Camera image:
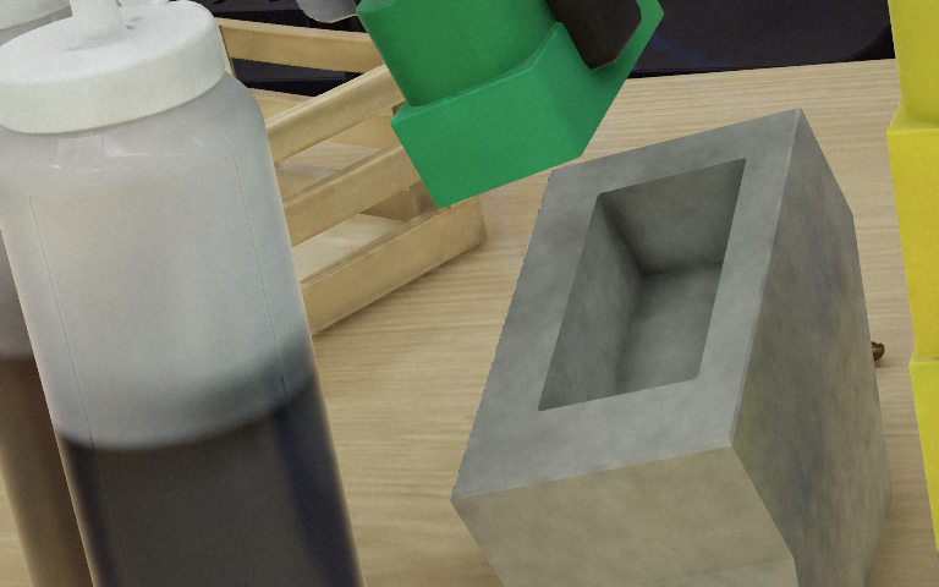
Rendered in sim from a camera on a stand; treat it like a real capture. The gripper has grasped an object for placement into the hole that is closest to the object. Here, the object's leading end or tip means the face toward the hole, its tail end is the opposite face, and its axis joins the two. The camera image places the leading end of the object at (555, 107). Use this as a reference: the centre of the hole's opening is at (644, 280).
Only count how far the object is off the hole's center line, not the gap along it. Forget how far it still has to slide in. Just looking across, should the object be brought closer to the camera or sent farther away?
closer

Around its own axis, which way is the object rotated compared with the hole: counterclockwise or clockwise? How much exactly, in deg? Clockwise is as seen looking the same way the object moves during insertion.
0°

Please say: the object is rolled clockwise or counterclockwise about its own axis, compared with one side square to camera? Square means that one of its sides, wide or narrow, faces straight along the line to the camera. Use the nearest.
clockwise

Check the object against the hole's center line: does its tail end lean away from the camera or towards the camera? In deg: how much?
away, 13°

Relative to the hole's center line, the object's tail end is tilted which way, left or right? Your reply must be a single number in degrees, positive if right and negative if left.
0

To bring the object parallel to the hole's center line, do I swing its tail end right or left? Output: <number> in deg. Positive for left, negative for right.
0

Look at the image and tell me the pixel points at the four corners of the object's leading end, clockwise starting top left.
(532, 64), (665, 12), (580, 157), (436, 209)

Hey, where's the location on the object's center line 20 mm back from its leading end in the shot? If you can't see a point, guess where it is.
(505, 17)

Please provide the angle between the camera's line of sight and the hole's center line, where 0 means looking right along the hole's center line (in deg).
56°

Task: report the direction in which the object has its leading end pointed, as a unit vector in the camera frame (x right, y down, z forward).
[0.47, 0.82, 0.32]

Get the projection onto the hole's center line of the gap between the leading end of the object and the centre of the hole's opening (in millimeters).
34.5 mm

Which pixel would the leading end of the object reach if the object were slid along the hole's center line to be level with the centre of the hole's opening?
(628, 241)

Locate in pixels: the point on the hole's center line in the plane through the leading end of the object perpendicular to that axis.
(570, 144)
